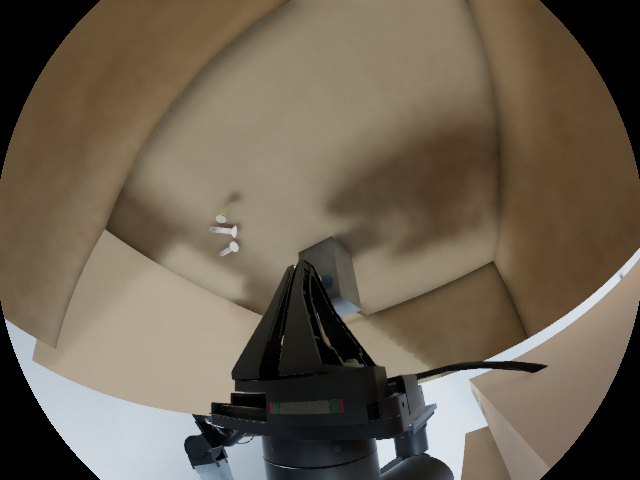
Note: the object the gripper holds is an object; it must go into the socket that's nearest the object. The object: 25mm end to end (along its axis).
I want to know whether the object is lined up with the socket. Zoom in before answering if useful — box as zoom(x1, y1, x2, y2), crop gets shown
zoom(250, 220, 350, 320)
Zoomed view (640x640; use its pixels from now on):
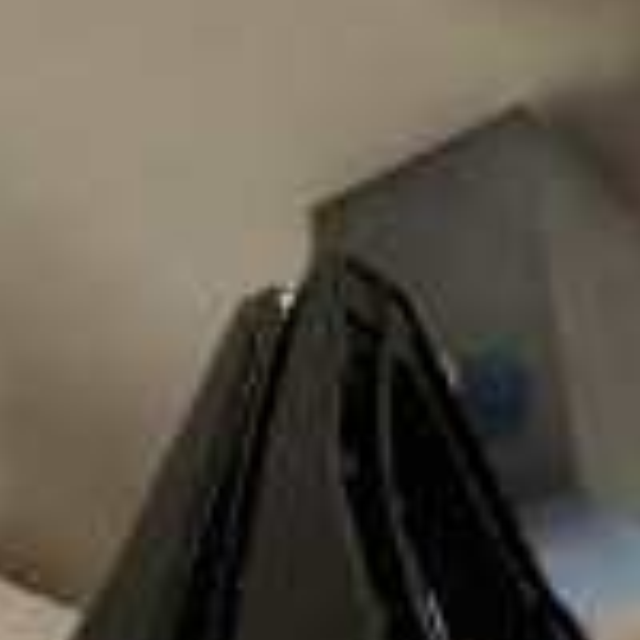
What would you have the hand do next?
Swing the object's tail end 2 deg to the far side, pivoting on its leading end. Move the object 3 mm toward the top of the picture and 3 mm to the far side. Then push it straight in.
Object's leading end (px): (421, 390)
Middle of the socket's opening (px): (482, 397)
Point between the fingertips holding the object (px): (341, 312)
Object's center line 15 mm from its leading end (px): (343, 337)
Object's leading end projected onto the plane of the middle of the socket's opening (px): (484, 432)
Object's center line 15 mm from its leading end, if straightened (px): (340, 335)
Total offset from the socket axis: 5 mm
